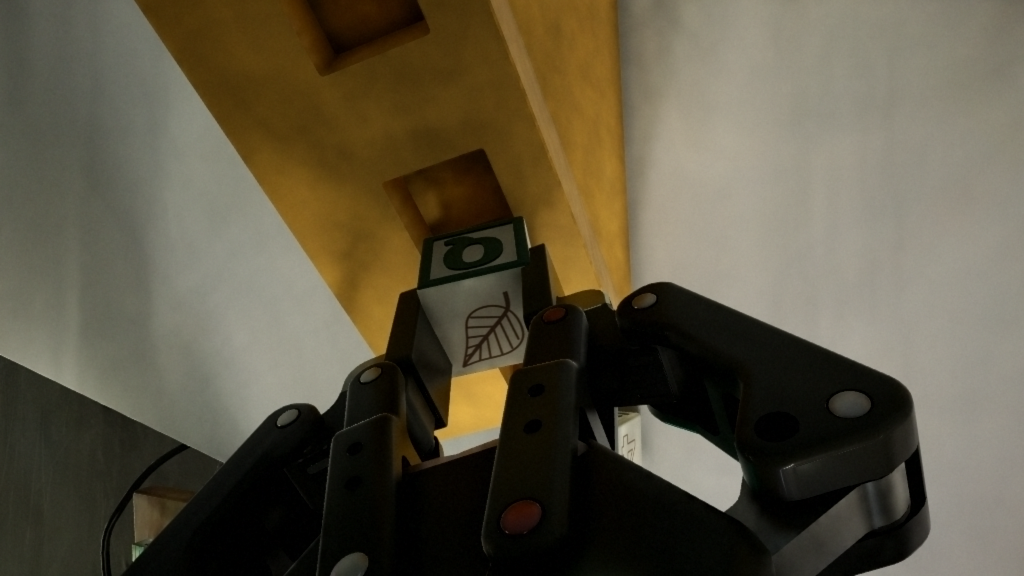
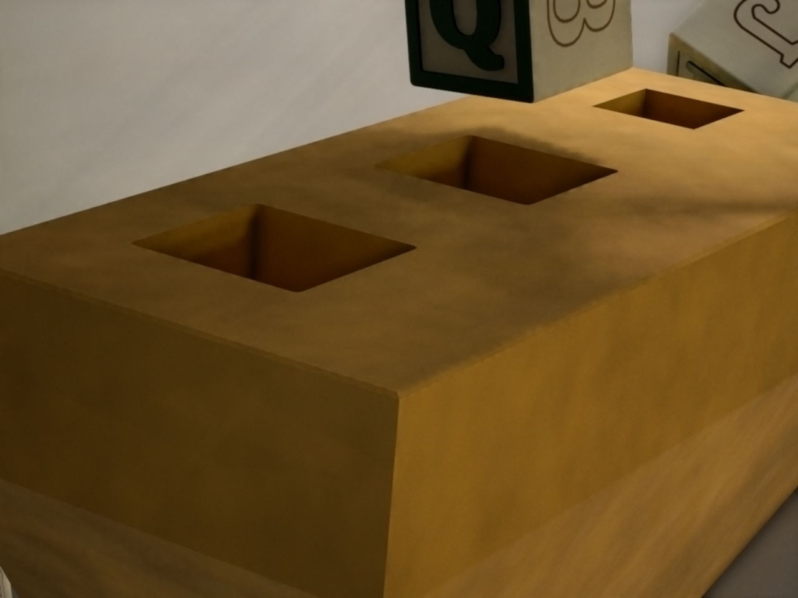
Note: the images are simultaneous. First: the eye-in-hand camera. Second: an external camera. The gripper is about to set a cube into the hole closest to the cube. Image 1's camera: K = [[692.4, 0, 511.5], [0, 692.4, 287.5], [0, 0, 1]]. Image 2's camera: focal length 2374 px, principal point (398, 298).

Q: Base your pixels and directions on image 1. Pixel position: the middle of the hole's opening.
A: (453, 211)
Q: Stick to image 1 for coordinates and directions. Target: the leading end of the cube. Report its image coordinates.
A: (484, 269)
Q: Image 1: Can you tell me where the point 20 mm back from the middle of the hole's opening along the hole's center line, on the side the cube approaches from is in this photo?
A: (447, 248)
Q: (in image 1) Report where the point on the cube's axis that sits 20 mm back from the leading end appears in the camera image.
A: (486, 304)
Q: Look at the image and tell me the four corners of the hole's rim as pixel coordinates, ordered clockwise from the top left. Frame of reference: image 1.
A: (380, 183), (483, 147), (524, 238), (427, 268)
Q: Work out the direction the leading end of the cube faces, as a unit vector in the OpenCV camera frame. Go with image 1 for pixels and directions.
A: [-0.05, -0.50, 0.86]
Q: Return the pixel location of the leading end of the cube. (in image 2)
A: (521, 78)
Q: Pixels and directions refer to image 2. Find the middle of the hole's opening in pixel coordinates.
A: (496, 168)
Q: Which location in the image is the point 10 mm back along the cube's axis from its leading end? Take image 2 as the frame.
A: (519, 25)
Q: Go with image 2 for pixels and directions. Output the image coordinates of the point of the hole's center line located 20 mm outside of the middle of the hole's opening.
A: (506, 61)
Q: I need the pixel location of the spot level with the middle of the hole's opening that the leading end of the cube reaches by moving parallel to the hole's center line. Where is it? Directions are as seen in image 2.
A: (515, 148)
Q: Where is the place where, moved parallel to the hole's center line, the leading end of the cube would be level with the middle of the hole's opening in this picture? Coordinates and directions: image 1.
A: (487, 244)
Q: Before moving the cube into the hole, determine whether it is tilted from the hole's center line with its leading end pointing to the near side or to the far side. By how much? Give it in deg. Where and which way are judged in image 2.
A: 1° to the far side
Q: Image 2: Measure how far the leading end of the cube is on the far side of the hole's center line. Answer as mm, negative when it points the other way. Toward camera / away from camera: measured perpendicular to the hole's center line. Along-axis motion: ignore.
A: +15.3
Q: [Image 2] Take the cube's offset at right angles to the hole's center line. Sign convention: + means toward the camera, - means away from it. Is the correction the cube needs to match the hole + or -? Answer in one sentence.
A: The correction is +.
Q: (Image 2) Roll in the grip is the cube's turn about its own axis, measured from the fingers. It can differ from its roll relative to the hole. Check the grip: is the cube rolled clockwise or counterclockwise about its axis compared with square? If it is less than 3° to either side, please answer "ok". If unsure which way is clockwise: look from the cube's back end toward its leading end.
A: Clockwise
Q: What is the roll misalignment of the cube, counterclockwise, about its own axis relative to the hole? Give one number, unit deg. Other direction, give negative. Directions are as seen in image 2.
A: -8
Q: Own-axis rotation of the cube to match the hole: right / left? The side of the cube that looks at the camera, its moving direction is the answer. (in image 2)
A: Right
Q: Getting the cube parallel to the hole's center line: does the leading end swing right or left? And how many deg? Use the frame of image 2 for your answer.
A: 8° left
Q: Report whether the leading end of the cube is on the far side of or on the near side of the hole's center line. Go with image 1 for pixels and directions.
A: Far side
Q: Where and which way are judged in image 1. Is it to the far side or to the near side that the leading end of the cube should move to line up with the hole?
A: Near side
